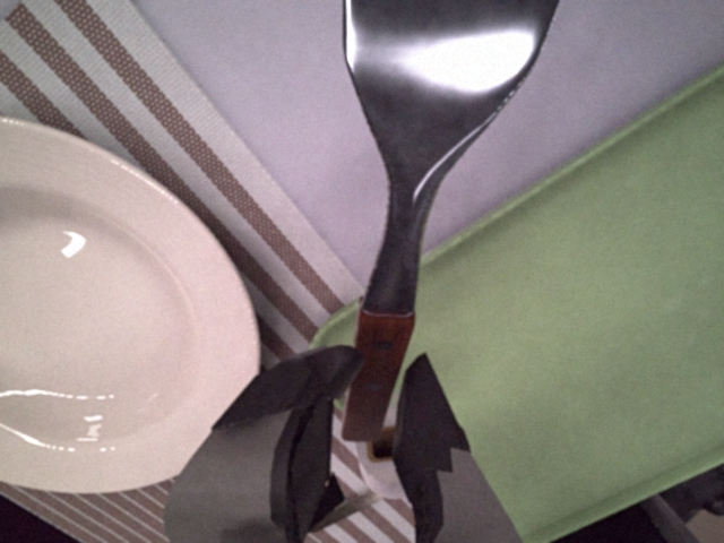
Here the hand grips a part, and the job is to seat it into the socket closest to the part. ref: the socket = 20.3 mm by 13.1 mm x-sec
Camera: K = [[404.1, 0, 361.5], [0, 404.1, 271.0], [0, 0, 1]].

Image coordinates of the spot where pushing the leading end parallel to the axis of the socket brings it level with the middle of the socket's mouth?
(364, 455)
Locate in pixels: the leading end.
(360, 432)
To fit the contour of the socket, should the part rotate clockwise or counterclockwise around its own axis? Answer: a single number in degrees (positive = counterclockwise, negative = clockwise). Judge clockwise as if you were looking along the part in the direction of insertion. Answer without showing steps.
6
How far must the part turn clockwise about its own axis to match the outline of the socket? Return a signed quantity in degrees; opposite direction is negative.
-6
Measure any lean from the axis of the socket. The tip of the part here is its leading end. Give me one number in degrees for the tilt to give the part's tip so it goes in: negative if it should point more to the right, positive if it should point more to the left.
-7°
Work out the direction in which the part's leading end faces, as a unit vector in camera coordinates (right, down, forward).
[-0.07, 0.61, 0.79]
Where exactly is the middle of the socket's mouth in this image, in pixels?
(392, 442)
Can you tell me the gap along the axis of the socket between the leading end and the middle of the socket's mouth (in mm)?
31.9 mm
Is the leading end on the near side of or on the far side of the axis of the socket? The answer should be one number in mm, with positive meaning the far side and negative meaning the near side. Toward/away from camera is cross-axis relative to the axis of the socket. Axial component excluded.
-4.3
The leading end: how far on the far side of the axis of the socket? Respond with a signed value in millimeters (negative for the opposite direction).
-4.3
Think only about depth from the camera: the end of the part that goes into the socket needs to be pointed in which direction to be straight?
Toward the camera
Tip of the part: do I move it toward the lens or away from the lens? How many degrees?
Toward the lens, 3°
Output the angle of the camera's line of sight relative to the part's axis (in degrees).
16 deg
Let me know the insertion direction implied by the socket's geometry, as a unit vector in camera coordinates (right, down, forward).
[0.06, 0.64, 0.76]
